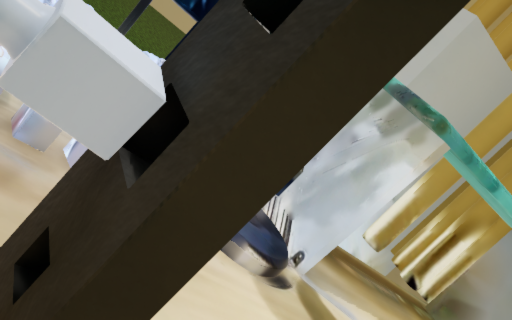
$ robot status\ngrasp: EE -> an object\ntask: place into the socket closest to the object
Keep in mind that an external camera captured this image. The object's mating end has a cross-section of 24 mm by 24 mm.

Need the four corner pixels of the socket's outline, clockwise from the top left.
[171, 81], [190, 122], [127, 190], [116, 142]
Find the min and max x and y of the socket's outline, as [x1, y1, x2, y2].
[116, 81, 190, 190]
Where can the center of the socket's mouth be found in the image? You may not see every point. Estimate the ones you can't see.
[150, 133]
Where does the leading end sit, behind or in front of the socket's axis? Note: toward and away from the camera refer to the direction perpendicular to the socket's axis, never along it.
Behind
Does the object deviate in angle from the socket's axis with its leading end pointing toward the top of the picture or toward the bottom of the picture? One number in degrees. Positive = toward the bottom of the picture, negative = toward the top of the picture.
4
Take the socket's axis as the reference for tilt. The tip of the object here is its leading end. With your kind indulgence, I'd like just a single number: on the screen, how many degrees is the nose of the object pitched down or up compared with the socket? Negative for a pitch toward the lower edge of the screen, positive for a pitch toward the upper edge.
-4°
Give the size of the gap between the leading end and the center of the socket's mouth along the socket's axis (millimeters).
5.0 mm
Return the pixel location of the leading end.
[136, 113]
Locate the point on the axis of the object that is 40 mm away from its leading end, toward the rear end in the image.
[9, 14]
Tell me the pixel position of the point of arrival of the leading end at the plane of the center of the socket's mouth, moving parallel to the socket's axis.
[149, 122]
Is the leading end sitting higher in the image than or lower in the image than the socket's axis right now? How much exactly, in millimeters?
Higher, 2.4 mm
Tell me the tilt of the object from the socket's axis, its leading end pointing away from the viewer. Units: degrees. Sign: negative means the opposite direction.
-6
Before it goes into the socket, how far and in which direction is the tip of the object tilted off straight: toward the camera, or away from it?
6° toward the camera
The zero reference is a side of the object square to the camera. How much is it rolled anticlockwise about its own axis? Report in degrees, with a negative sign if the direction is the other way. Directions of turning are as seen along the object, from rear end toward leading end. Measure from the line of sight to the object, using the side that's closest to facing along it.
-18
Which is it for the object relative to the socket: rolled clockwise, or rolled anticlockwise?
Clockwise
